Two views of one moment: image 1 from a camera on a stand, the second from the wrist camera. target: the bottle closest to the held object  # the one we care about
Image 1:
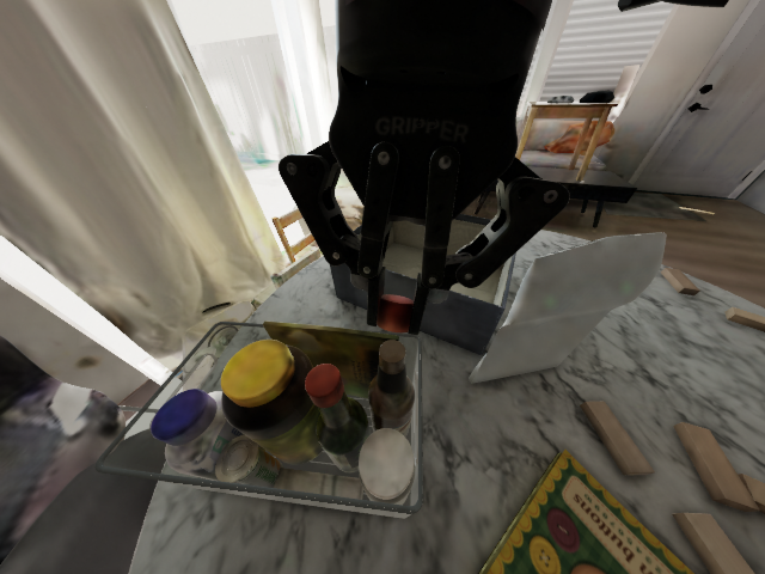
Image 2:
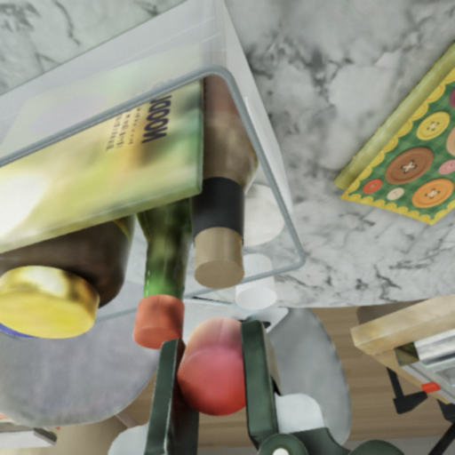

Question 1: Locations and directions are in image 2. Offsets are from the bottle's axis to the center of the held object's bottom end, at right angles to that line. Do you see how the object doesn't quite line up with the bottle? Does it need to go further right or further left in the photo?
It needs to go further left.
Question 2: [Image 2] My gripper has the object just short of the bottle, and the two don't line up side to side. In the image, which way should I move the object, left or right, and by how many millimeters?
Left, 0.7 mm
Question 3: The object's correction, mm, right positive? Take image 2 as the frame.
-0.7 mm
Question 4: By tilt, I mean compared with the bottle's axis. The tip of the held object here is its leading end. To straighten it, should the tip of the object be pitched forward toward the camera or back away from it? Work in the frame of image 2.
The tip should be pitched forward toward the camera.
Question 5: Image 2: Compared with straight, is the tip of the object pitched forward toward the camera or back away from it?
The tip is pitched back away from the camera.
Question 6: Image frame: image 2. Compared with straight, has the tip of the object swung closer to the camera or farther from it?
farther
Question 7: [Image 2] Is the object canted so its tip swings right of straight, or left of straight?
Right
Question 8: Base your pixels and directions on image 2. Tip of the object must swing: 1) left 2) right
1
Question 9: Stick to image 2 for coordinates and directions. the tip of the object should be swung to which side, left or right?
left
